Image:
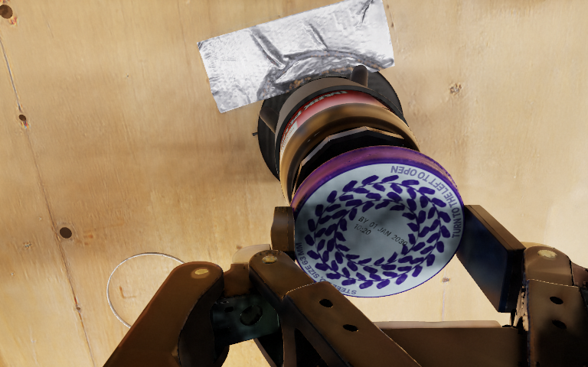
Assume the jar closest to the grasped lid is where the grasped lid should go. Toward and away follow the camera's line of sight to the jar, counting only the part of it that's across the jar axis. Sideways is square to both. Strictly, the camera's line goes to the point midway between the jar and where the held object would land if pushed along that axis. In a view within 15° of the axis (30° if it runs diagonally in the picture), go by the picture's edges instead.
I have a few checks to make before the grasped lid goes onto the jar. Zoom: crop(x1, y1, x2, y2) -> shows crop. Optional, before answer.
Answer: crop(230, 20, 520, 310)
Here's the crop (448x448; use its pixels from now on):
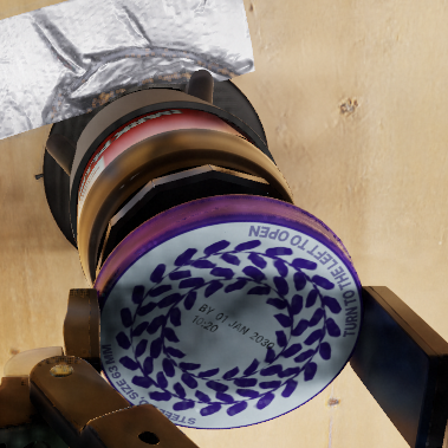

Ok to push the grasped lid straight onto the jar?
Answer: No. Tilt the grasped lid's rear end 5° right and 12° closer to the camera, pivoting on its leading end. Move the grasped lid 2.4 mm closer to the camera. Then slide it straight on.

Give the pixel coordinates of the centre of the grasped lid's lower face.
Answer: (221, 312)

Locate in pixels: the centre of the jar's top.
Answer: (207, 279)

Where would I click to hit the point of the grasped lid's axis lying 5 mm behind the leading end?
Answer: (225, 324)

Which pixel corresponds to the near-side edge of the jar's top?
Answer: (163, 181)

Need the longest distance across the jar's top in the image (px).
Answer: 221

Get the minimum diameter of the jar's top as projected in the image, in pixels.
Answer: 200

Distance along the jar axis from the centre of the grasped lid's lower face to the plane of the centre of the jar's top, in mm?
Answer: 16.4 mm

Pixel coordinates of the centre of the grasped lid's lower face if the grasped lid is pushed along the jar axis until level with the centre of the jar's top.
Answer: (210, 287)

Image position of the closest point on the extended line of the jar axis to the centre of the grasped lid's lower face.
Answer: (218, 303)
